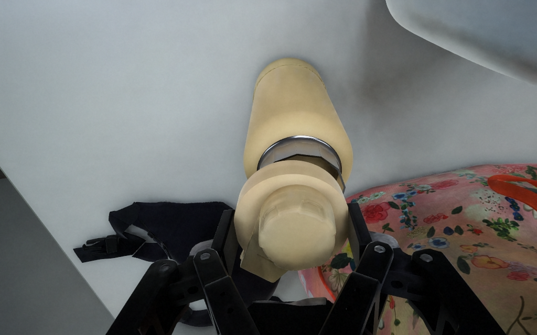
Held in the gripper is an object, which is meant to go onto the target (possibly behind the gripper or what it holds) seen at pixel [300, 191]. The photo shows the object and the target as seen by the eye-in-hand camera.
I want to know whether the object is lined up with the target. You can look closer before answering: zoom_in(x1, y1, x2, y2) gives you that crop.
zoom_in(180, 100, 370, 290)
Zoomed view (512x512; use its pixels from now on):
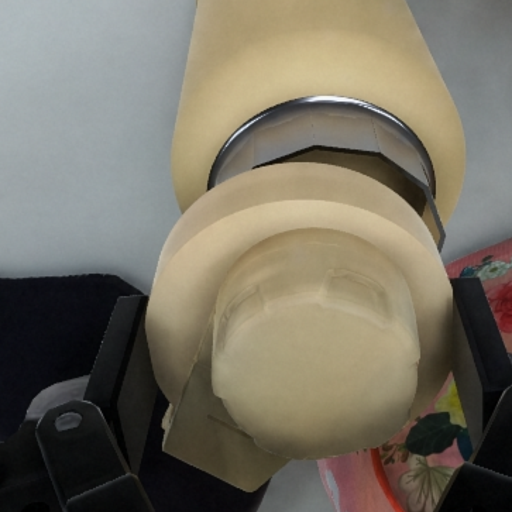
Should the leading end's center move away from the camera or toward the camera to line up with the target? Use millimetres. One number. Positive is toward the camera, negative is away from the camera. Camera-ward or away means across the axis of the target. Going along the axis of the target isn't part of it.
-3.5
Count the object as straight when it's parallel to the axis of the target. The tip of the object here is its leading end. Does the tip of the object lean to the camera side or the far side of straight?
It leans to the far side, by 6°.
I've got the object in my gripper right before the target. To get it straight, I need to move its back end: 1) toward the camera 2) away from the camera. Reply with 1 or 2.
2
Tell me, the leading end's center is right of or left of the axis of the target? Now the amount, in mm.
8.1 mm left
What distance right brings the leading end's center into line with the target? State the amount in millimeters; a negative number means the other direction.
8.1
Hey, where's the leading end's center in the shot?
[297, 292]
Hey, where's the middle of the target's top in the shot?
[325, 247]
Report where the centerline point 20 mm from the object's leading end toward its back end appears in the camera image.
[300, 342]
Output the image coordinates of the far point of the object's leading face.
[309, 405]
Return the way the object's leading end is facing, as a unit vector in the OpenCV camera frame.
[0.04, -0.42, 0.91]
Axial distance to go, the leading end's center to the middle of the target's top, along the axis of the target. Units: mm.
22.1 mm
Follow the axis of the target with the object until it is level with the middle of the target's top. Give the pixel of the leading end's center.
[294, 239]
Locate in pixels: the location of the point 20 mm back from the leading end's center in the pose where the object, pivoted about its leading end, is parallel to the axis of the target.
[301, 349]
